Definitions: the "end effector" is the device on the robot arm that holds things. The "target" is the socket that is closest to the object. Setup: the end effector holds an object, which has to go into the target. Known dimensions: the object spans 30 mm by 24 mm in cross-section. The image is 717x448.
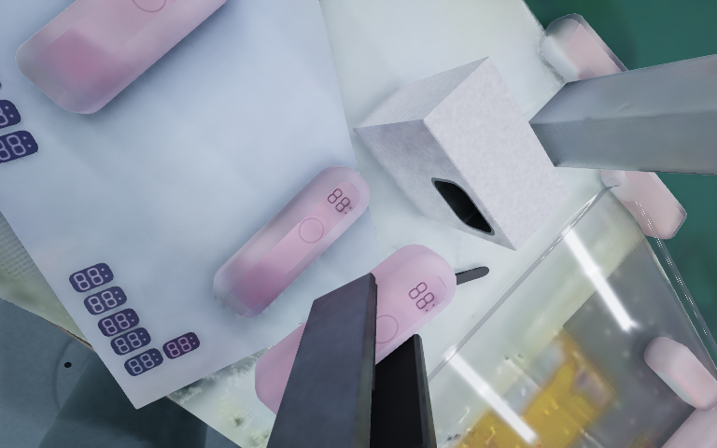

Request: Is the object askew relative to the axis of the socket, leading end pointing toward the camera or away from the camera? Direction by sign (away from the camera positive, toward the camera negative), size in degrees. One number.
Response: 0
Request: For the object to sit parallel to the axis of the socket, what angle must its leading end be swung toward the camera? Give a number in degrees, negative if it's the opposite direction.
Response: 0
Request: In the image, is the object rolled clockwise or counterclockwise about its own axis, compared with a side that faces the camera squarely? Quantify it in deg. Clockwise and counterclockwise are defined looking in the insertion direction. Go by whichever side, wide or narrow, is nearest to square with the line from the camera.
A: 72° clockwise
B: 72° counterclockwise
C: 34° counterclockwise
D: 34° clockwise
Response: D
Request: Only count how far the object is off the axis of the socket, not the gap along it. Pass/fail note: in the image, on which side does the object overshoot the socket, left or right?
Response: Right
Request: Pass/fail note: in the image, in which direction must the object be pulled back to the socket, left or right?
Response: Left
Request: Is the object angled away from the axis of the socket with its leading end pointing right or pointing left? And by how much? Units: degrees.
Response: Right, 7°
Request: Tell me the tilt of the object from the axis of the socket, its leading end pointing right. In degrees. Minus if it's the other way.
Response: 7
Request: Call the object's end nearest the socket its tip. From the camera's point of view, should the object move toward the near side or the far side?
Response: Toward the near side.
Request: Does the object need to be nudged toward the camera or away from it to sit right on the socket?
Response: Toward it
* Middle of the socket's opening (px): (461, 206)
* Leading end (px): (443, 260)
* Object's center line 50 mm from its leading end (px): (355, 330)
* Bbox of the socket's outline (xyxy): [434, 180, 491, 232]
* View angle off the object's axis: 79°
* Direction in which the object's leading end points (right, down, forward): [0.79, -0.61, 0.07]
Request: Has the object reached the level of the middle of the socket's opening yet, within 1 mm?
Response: No
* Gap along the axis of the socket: 24 mm
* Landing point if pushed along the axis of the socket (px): (479, 224)
